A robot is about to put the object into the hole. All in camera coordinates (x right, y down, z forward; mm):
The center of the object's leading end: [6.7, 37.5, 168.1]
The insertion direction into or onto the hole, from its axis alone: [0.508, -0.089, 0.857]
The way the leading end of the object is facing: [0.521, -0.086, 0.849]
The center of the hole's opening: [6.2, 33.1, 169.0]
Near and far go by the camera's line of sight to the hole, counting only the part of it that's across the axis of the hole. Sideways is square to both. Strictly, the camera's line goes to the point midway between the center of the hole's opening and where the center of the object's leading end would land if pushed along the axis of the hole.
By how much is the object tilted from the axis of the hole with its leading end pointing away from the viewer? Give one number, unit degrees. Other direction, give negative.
-1
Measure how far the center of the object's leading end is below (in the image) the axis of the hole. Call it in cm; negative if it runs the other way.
0.4
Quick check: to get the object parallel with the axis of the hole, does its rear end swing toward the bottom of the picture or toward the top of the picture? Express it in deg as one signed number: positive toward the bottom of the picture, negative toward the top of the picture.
1
